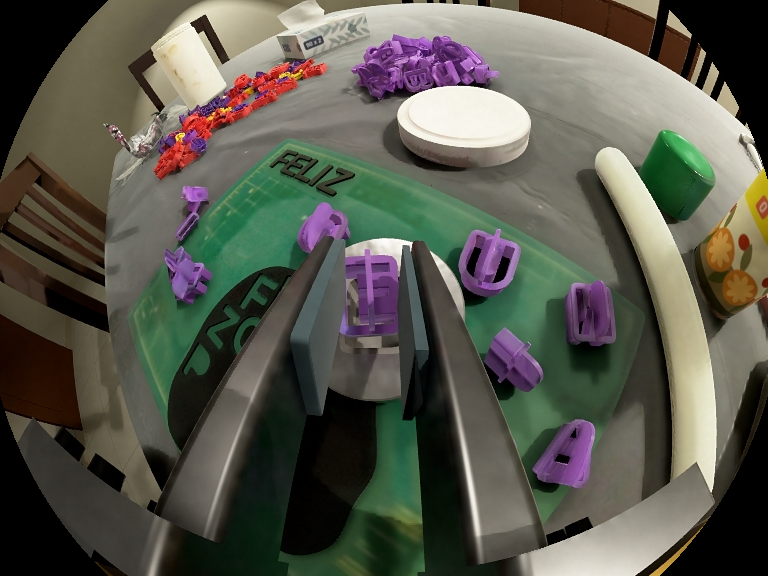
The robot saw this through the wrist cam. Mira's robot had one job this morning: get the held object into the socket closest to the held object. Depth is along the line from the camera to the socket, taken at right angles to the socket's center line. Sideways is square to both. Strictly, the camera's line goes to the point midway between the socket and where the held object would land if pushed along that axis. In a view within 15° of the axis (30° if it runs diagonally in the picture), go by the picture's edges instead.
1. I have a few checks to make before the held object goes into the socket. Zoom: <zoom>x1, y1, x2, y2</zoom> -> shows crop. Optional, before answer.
<zoom>290, 240, 450, 400</zoom>
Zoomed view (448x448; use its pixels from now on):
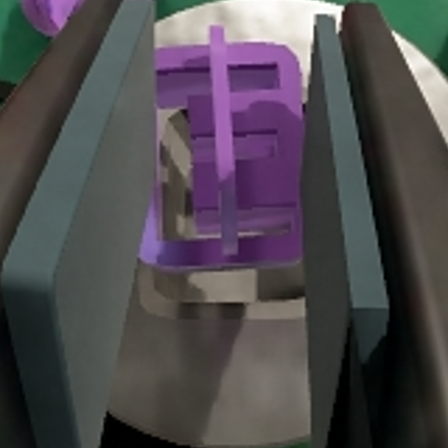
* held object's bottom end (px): (222, 180)
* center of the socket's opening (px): (237, 197)
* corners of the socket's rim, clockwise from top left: (164, 107), (322, 97), (322, 300), (148, 302)
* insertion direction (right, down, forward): [0.19, 0.43, 0.88]
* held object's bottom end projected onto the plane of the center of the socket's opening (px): (236, 202)

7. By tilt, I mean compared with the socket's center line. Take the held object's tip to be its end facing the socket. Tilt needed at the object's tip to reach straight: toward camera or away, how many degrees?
Toward, 9°

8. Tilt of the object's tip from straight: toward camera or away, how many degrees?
Away, 9°

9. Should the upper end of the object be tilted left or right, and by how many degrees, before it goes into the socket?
Left, 10 degrees

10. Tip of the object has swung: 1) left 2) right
1

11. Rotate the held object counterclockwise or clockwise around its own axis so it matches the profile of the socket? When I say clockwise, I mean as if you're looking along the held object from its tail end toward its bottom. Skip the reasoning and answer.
clockwise

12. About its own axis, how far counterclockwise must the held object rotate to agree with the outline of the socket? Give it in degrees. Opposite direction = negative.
-6

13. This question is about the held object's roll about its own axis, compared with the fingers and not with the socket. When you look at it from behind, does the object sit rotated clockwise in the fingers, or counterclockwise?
counterclockwise

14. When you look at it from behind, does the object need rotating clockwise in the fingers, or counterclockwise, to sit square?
clockwise
